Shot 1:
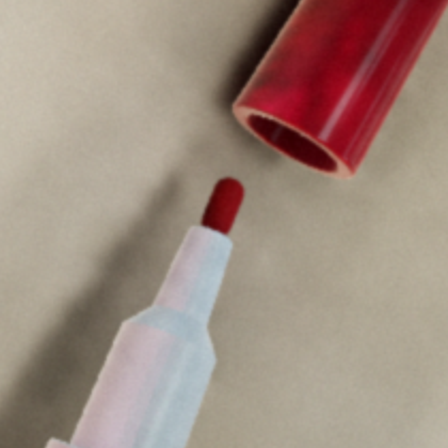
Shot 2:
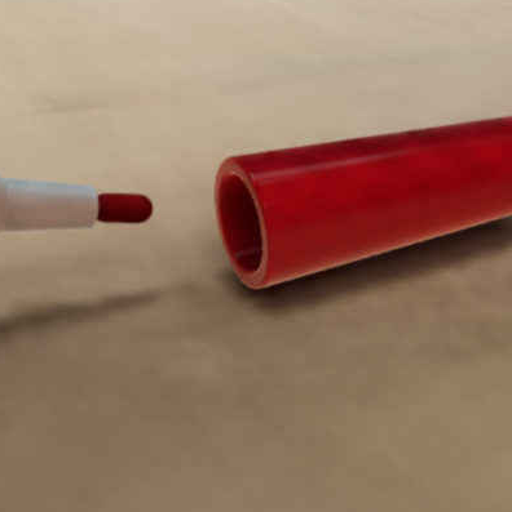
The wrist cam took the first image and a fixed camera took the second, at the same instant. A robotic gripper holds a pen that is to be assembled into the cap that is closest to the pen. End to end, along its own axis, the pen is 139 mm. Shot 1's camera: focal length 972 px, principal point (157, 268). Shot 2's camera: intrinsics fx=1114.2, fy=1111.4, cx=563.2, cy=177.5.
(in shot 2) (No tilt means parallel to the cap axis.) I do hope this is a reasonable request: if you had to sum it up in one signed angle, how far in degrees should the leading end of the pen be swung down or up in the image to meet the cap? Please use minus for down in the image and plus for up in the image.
+13°
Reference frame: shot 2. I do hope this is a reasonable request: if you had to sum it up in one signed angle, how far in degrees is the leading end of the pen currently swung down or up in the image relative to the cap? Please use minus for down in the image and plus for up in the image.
-13°
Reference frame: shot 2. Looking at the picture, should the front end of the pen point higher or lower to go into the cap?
higher
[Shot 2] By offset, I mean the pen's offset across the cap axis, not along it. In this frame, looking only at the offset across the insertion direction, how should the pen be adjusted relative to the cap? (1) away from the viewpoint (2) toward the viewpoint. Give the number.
2
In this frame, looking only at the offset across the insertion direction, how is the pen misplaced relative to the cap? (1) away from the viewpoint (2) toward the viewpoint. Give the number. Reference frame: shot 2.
1
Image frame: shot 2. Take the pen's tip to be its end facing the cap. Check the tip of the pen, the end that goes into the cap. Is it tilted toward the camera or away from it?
Away from it
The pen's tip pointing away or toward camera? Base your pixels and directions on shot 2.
away
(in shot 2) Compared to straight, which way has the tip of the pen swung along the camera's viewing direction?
Away from the camera
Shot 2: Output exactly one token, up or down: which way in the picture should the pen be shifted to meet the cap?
down
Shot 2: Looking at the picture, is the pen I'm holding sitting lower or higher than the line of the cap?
higher
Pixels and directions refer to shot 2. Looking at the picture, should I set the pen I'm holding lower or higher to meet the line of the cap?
lower
